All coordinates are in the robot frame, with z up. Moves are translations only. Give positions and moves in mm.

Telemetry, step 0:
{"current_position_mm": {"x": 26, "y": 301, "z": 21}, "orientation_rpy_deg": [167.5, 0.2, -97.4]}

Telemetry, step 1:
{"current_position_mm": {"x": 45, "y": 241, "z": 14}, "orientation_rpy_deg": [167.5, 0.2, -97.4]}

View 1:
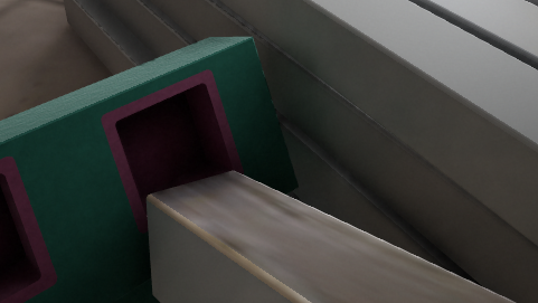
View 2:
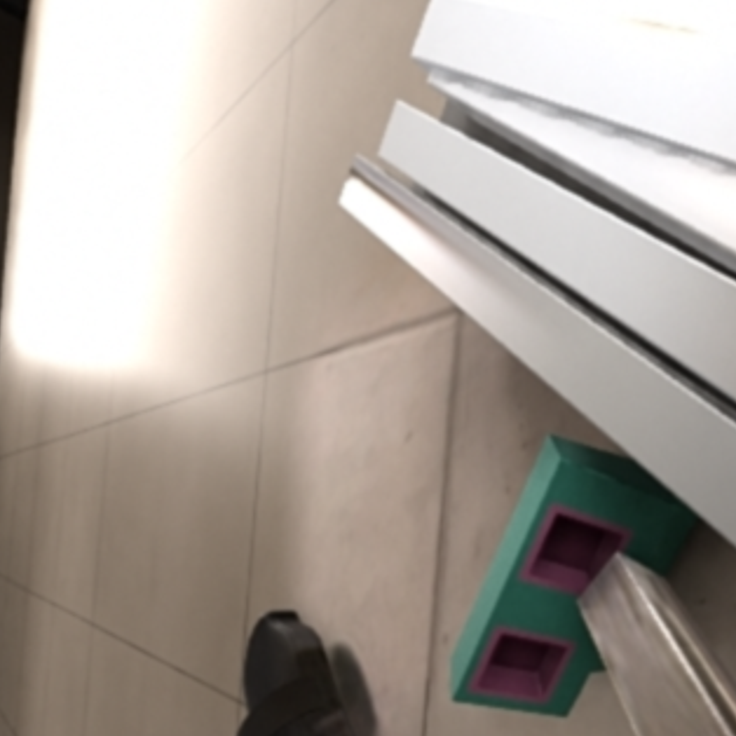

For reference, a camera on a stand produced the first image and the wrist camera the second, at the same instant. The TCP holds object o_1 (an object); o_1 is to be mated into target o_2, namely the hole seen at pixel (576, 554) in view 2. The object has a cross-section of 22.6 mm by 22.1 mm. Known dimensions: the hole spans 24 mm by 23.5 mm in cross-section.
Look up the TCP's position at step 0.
{"x": 26, "y": 301, "z": 21}

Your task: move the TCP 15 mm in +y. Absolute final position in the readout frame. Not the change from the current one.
{"x": 45, "y": 256, "z": 14}

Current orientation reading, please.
[167.5, 0.2, -97.4]
